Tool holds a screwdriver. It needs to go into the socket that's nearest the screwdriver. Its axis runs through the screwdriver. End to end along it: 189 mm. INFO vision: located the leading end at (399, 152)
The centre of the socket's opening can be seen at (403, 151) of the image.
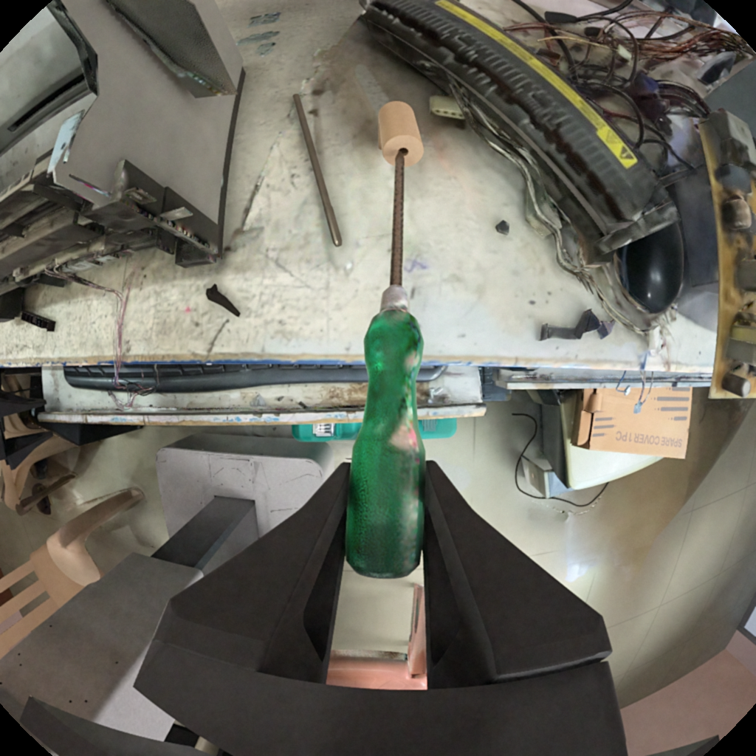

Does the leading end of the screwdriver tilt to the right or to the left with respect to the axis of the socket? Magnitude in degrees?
6° right
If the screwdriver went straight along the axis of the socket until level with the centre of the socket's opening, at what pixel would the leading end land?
(399, 151)
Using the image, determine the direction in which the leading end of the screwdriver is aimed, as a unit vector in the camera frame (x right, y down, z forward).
[0.05, -0.95, 0.31]
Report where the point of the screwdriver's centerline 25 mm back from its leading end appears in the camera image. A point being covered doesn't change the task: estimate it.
(399, 180)
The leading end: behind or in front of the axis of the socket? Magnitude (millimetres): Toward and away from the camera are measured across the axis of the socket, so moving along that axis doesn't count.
1 mm in front
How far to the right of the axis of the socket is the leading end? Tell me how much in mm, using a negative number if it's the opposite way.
-2
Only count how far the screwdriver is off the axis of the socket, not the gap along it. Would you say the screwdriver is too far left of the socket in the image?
Yes
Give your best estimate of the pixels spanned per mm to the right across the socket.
1.9
